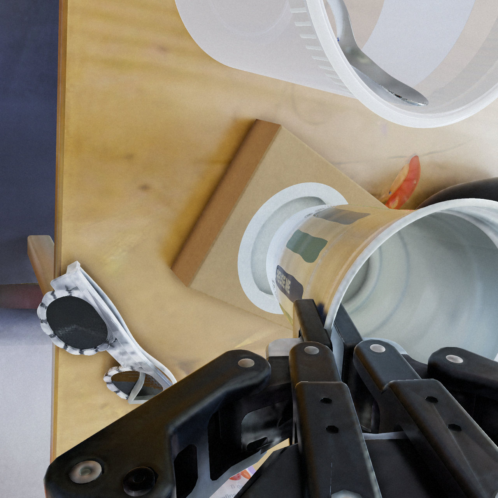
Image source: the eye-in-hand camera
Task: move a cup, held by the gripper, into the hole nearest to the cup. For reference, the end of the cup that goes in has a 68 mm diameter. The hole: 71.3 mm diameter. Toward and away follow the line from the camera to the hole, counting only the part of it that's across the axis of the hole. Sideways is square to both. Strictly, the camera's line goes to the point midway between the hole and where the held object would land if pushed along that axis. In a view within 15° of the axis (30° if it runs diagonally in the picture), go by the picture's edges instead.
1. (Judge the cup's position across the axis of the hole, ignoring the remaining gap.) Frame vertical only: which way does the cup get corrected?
Toward the bottom

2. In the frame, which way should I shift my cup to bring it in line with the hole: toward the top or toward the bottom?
bottom

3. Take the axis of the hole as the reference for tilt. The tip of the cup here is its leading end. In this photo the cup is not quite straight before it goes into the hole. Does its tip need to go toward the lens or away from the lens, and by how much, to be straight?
Toward the lens, 18.0°

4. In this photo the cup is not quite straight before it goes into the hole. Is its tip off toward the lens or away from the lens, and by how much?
Away from the lens, 18.0°

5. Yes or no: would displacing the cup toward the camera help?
No

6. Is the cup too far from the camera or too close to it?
Too close to the camera, by 4 mm.

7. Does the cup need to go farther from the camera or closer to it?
Farther from the camera, by 4 mm.
